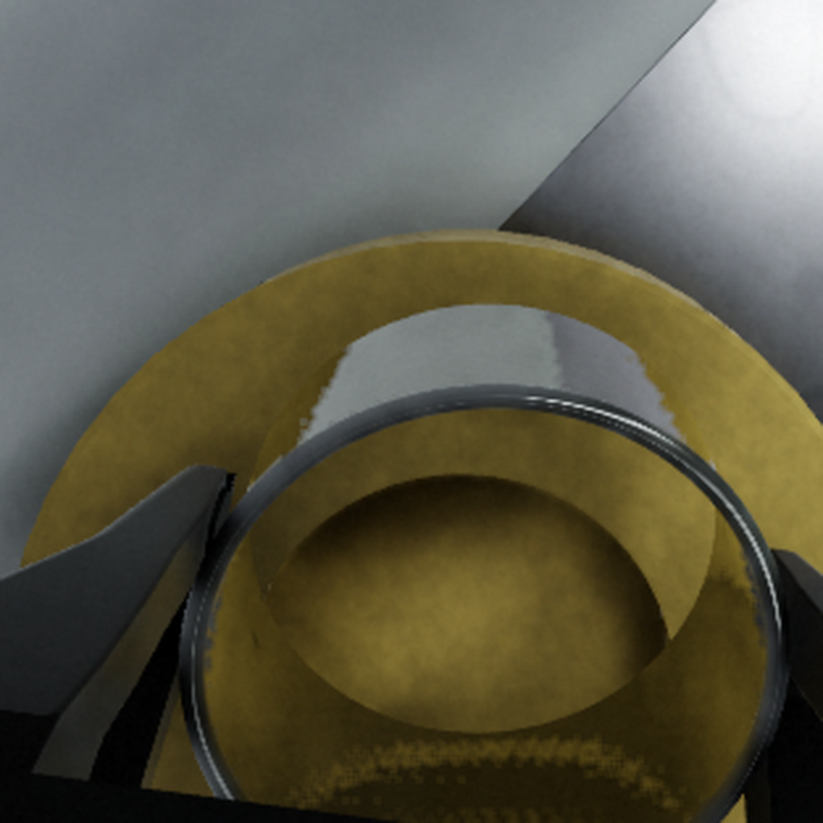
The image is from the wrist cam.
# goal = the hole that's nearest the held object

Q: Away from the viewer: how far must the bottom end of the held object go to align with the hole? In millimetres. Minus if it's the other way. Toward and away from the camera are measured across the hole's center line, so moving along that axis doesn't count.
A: 30.6

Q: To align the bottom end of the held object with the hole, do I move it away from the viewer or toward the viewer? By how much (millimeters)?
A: Away, 30.6 mm

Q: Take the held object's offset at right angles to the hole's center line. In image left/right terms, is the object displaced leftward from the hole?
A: No

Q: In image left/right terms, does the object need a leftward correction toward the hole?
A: Yes

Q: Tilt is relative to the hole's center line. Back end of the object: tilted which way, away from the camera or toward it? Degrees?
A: Away from the camera, 11°

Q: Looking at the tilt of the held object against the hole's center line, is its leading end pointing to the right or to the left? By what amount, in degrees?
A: Left, 3 deg

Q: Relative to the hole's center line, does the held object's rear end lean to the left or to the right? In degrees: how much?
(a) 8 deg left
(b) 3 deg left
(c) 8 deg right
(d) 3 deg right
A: d
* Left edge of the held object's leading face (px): (246, 516)
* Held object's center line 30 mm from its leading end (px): (489, 647)
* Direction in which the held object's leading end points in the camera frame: [-0.09, -0.24, 0.97]
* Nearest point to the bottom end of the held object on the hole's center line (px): (453, 743)
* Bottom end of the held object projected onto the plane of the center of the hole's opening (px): (488, 492)
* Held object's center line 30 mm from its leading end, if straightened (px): (481, 599)
